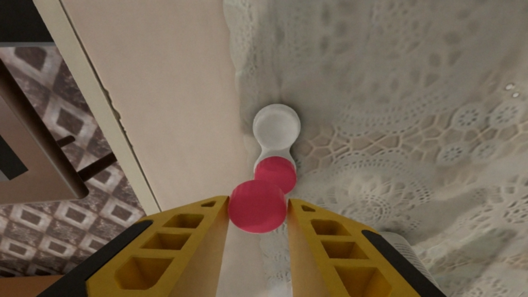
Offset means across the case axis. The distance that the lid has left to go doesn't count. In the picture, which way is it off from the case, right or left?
left
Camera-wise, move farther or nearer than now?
Nearer
